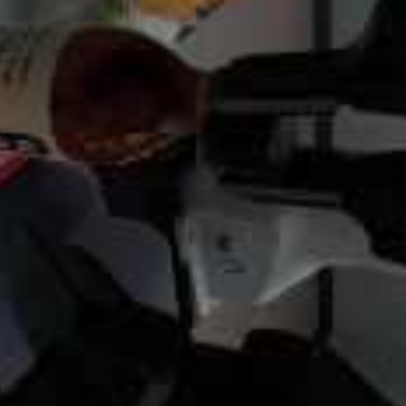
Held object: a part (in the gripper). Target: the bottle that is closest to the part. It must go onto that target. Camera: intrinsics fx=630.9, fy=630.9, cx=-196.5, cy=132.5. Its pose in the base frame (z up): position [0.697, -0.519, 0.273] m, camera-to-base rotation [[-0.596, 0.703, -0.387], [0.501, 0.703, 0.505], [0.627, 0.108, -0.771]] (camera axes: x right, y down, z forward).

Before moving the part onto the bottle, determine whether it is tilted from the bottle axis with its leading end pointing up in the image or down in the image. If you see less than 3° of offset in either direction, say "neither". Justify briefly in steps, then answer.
Leading end at [220, 129]
20 mm back along its center line: [282, 136]
If it were straight, that would be at [283, 135]
The difference has a component of 0.9 px down in the image
At about 2.78 px/mm, that's 0.9 / 2.78 = 0.3 mm
Its back end leans asin(0.3 / 20) = 1° that way, so its leading end points up in the image
=> neither
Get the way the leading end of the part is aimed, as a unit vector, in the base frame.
[-0.03, 0.01, -1.00]
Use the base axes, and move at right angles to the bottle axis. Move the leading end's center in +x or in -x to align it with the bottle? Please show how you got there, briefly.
Move down in the image ≈ -10.5 mm, along [0.71, 0.70, 0.00]
Move away from the camera ≈ 10.7 mm, along [-0.70, 0.71, 0.00]
x: -10.5 × 0.71 + 10.7 × -0.7 = -14.9 mm
=> -x
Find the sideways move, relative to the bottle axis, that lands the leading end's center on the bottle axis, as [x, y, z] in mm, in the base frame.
[-15.0, 0.3, 0.0]
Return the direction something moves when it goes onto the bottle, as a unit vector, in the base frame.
[0.00, 0.00, -1.00]
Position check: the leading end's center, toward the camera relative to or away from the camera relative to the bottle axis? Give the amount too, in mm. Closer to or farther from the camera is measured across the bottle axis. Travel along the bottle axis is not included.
Unclear from this view: somewhere between 23.0 mm toward and 7.0 mm toward. I'd look again from closer, or from another side.
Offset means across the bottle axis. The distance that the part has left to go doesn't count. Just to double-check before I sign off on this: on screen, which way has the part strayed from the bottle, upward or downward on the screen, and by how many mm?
Downward, 10.5 mm
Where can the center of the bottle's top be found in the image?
[205, 101]
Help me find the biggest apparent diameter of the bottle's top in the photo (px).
65
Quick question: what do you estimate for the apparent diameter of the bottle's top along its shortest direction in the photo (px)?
24
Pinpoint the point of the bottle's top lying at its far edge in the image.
[217, 103]
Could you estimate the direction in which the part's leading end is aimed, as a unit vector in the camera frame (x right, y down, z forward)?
[-0.60, -0.12, 0.79]
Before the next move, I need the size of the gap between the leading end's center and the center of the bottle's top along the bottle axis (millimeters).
9.7
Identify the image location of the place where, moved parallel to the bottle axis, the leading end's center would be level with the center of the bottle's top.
[192, 127]
